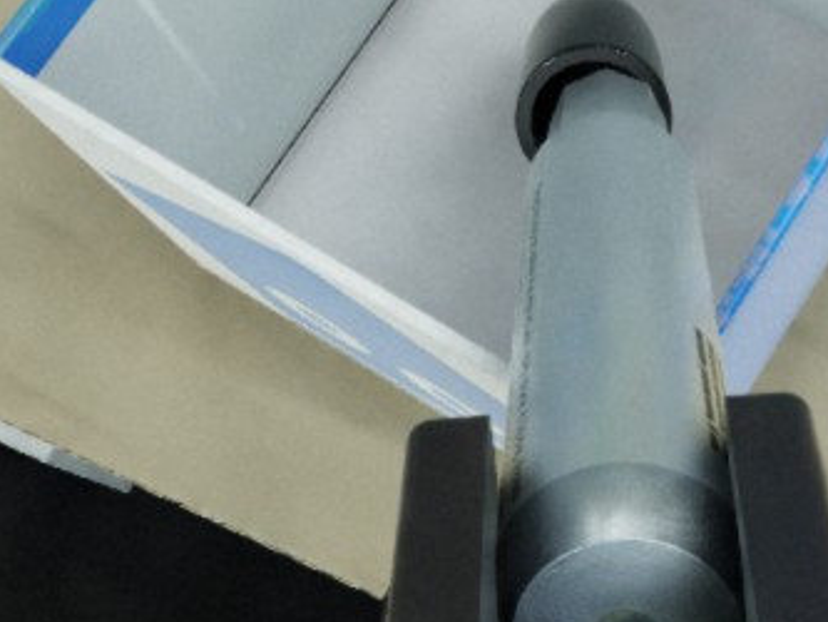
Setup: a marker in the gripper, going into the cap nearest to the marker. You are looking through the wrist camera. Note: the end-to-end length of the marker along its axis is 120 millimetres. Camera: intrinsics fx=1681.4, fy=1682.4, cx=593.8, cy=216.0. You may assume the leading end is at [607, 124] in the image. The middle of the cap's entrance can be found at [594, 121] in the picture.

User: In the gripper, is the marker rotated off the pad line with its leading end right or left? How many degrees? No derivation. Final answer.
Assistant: 1.2° right
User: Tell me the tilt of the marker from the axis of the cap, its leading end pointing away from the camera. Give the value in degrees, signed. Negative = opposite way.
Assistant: -0.9
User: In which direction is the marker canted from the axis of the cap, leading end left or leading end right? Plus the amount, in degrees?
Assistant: 0.7° right
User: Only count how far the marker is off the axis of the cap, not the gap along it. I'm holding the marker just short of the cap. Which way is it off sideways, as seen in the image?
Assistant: Right.
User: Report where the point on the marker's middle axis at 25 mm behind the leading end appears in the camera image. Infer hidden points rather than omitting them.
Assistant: [609, 190]
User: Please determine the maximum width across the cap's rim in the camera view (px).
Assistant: 127
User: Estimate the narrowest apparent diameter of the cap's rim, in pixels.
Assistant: 120
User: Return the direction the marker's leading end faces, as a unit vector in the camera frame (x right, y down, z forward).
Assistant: [0.00, -0.38, 0.92]
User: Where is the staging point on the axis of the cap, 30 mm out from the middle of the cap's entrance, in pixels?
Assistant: [596, 198]
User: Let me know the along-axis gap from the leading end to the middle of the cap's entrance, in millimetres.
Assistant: 0.6
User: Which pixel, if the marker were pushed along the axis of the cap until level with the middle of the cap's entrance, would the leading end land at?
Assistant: [607, 123]
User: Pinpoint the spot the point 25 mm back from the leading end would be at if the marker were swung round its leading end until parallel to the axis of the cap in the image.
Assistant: [611, 187]
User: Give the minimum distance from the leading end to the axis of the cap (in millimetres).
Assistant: 1.9
